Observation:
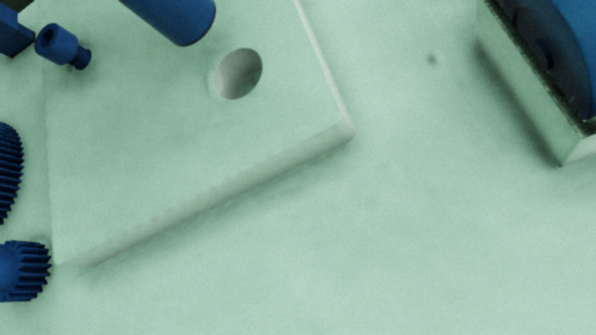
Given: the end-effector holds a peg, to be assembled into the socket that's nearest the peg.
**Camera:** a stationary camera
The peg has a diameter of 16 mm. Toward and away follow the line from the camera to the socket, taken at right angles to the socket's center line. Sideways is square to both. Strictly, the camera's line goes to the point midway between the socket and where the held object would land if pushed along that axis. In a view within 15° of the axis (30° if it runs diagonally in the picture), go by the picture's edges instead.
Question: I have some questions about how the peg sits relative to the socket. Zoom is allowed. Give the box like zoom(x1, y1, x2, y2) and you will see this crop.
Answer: zoom(120, 0, 280, 160)
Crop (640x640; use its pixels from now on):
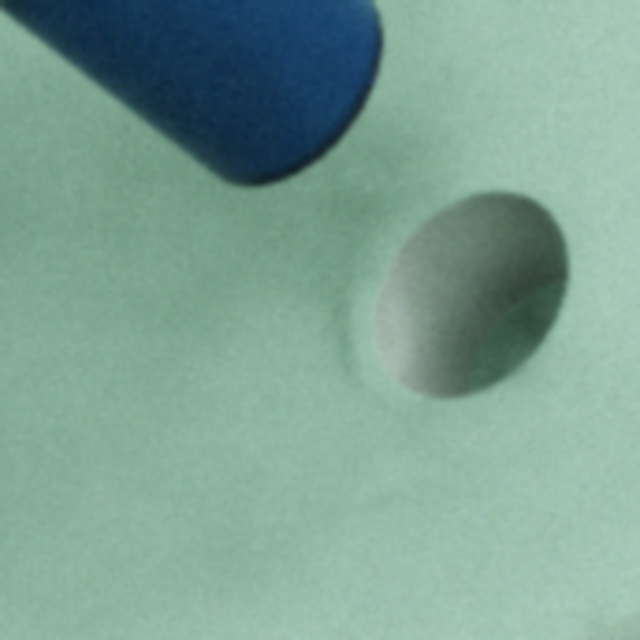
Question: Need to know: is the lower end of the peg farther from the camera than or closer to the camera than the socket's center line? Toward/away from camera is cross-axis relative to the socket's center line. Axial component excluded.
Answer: Farther
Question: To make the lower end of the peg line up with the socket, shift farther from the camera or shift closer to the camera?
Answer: Closer
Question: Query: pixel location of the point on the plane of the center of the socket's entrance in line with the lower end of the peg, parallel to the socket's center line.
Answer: (431, 216)
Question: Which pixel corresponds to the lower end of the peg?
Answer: (289, 84)
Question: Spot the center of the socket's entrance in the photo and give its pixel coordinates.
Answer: (467, 292)
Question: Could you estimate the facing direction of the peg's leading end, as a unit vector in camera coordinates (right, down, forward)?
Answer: [0.41, 0.26, 0.87]
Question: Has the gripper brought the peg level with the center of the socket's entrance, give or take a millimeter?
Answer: No
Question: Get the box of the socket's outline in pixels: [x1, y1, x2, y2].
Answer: [373, 191, 565, 397]
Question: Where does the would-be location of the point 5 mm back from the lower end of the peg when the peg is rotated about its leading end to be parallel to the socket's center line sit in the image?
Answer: (240, 38)
